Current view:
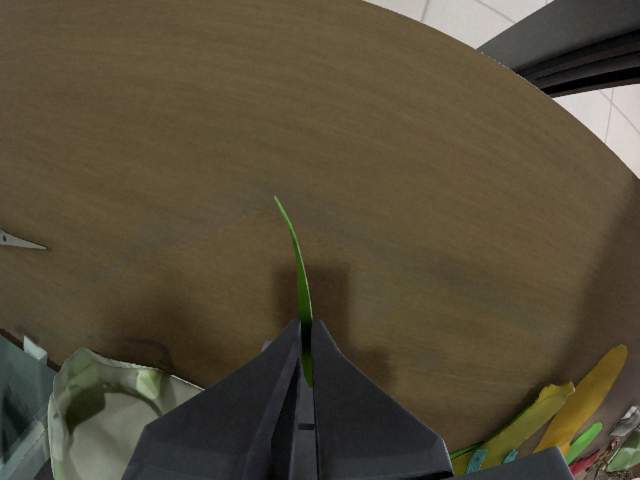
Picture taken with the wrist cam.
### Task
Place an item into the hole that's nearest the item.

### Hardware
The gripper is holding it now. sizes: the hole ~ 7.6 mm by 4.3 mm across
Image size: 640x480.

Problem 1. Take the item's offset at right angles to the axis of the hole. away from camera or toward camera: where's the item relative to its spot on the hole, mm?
away from camera, 5.1 mm
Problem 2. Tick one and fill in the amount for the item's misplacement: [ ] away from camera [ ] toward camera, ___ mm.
Away from camera, 5.1 mm
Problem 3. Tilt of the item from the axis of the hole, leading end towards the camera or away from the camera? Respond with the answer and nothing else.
away
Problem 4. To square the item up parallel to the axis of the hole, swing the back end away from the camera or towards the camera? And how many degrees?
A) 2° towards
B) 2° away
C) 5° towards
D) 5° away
D
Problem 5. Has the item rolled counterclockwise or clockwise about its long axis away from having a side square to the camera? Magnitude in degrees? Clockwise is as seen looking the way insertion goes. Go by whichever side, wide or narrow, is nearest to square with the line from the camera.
Can't tell exactly from this view: probably between 17° clockwise and 12° counterclockwise. I'd look again from closer, or from another side.
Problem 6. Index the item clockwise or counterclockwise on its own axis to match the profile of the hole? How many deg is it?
Can't tell exactly from this view: probably between 11° clockwise and 18° counterclockwise. I'd look again from closer, or from another side.
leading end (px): (311, 385)
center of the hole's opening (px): (306, 426)
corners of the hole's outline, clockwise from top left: (298, 423), (314, 423), (314, 430), (297, 429)
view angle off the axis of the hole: 40°
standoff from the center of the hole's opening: 22.3 mm
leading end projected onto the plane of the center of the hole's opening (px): (311, 418)
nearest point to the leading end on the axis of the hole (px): (306, 393)
